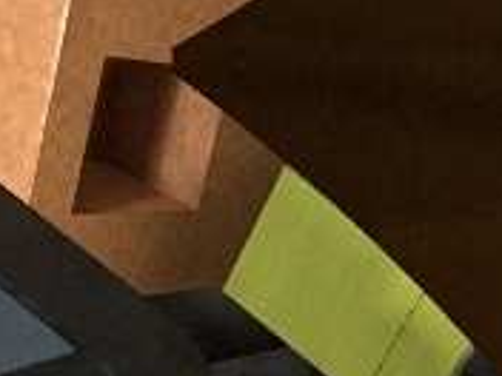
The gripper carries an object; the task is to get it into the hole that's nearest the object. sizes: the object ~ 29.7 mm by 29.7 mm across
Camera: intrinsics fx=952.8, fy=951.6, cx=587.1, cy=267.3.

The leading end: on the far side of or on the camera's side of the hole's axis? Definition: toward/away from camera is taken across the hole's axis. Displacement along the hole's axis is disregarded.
Far side
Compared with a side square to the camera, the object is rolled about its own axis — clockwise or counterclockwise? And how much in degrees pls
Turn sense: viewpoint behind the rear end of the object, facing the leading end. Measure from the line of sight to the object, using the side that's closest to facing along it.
Counterclockwise, 27°
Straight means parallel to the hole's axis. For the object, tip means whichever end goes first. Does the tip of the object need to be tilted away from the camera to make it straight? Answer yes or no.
yes
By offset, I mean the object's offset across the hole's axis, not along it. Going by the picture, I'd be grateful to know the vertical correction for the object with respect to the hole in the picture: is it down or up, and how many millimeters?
Up, 2.5 mm
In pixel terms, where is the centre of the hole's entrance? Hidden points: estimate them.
(155, 139)
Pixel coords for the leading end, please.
(299, 223)
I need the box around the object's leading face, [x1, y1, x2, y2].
[222, 161, 370, 290]
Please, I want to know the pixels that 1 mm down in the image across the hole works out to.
5.0
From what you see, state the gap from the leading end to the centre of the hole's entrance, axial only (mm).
26.3 mm
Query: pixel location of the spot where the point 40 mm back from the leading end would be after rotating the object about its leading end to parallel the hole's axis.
(455, 298)
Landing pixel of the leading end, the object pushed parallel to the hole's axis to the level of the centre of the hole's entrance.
(208, 178)
